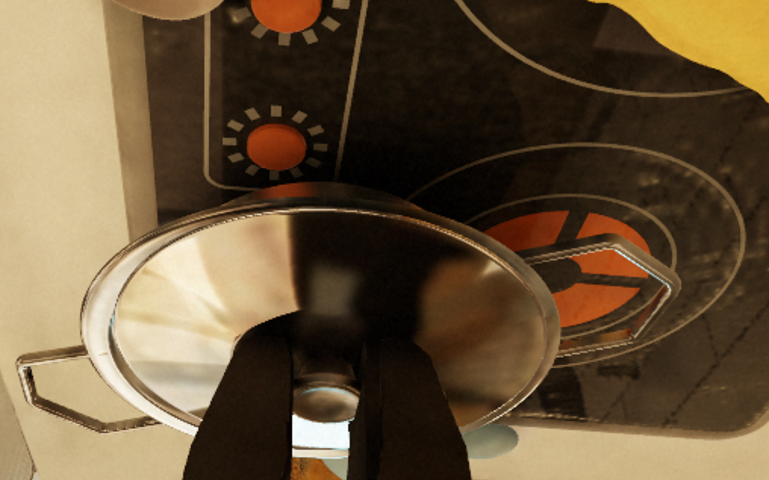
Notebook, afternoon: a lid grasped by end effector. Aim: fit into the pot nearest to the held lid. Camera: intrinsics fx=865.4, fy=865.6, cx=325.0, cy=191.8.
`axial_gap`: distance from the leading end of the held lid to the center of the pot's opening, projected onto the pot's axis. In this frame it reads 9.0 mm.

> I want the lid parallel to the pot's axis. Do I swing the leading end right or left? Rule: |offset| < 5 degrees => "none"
none
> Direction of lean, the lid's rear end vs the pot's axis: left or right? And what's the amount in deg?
left, 1 degree
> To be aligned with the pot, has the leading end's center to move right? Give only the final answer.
no
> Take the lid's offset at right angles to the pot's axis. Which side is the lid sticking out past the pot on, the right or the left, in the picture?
right
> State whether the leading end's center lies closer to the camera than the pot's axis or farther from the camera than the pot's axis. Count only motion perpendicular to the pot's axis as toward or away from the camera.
closer
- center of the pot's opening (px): (320, 356)
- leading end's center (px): (328, 346)
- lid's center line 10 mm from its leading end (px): (326, 392)
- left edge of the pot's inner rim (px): (117, 350)
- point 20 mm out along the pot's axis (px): (318, 442)
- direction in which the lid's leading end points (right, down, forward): [0.04, -0.74, 0.68]
